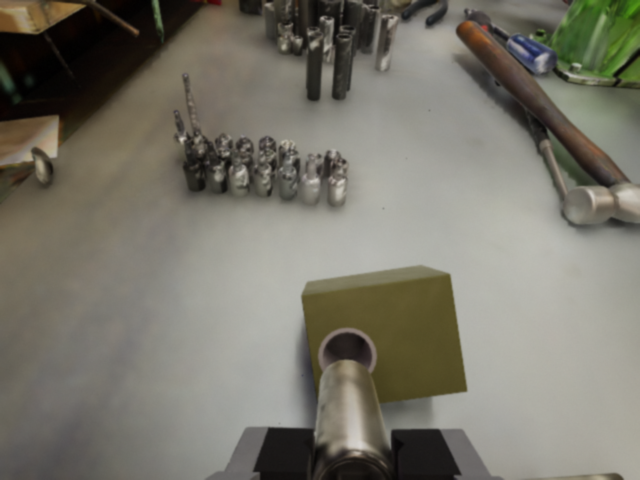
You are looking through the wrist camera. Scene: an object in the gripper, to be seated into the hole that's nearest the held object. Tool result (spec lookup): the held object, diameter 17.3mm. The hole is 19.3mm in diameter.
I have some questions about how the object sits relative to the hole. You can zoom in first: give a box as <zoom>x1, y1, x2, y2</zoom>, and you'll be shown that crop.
<zoom>230, 260, 450, 480</zoom>
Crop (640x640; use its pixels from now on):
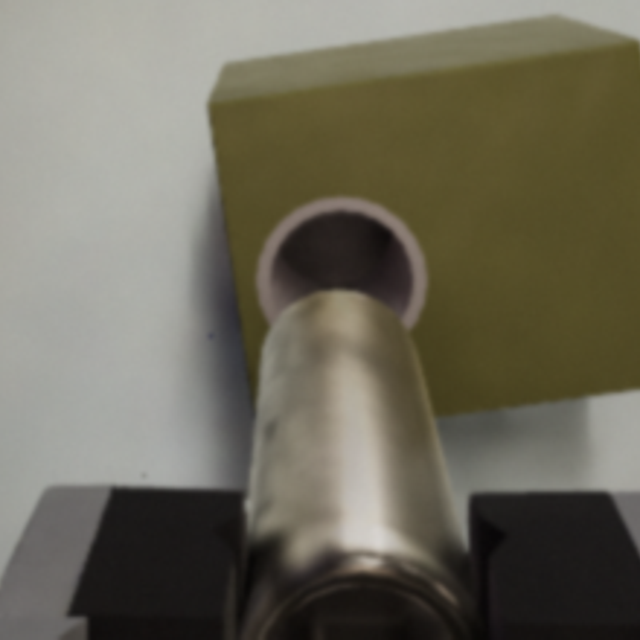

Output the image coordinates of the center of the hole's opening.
[341, 280]

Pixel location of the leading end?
[338, 362]

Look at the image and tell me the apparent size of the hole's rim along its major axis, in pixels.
144 px

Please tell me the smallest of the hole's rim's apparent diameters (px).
140 px

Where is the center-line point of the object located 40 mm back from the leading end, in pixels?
[355, 592]

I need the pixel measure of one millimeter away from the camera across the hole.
7.4

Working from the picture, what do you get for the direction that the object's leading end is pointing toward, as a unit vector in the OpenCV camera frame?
[0.04, -0.04, 1.00]

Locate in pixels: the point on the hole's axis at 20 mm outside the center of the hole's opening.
[351, 336]

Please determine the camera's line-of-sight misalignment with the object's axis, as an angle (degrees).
23°

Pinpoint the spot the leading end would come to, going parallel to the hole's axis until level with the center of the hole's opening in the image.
[328, 285]

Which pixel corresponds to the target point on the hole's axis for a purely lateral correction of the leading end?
[354, 356]

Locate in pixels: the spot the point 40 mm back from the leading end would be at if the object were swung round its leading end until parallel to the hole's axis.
[367, 578]

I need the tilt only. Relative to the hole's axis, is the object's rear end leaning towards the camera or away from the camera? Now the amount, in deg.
away, 1°

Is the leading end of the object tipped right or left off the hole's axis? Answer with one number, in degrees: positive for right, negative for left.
1

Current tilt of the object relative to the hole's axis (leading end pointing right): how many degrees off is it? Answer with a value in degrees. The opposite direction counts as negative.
1

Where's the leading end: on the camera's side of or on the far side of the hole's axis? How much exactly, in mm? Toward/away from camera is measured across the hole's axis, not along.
far side, 0.4 mm

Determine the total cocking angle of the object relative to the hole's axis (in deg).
2°
